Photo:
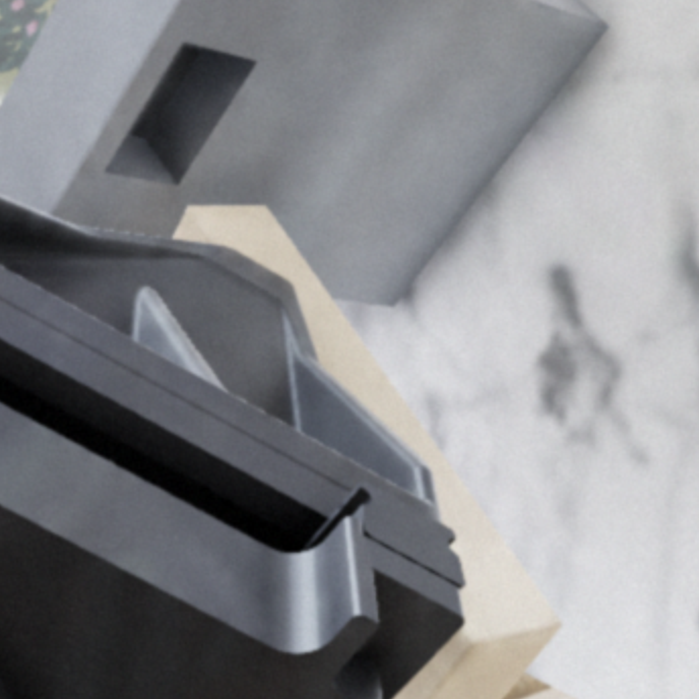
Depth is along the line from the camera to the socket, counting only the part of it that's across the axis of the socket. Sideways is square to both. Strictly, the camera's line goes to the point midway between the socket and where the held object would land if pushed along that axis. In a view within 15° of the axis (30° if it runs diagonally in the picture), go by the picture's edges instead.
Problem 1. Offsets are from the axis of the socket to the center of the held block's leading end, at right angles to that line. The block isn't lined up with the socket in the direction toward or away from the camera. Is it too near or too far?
Too far
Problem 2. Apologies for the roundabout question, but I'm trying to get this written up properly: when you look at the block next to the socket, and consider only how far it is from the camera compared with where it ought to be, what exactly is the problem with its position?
It's too far from the camera
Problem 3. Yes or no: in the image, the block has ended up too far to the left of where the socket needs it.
Yes
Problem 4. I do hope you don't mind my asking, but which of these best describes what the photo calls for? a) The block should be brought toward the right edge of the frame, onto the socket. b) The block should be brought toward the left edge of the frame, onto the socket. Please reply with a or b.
a
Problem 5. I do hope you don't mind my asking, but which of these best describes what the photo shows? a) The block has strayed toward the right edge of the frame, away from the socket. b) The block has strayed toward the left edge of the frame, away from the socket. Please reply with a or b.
b
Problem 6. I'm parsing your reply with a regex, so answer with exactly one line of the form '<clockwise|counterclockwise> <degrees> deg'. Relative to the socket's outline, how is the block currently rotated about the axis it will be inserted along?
counterclockwise 10 deg
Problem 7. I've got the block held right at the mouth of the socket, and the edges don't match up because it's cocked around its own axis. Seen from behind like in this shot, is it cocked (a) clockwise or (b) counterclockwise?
b
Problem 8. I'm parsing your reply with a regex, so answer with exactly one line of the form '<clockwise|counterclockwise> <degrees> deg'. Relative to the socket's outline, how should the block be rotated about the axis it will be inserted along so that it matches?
clockwise 10 deg
